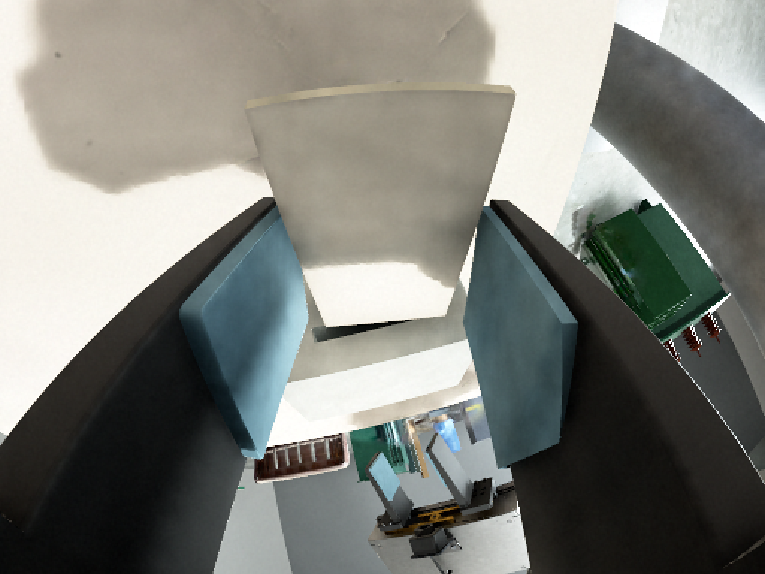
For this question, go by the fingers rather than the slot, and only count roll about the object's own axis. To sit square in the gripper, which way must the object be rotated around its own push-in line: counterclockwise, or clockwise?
It must be rotated clockwise, by 7.2 degrees.
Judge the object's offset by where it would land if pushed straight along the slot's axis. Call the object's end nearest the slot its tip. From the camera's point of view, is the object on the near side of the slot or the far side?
The near side.
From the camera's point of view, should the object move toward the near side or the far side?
Toward the far side.
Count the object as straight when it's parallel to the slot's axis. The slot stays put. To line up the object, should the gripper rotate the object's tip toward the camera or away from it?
Rotate the tip 5.2° toward the camera.
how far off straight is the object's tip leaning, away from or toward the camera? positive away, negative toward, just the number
+5.2°
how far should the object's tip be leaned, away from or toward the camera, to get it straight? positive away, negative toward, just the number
-5.2°
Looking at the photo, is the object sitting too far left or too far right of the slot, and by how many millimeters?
Too far right, 3.7 mm
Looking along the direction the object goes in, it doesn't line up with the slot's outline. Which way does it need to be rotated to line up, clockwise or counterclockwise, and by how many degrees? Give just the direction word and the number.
counterclockwise 8.9
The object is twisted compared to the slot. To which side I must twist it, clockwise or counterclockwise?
Counterclockwise
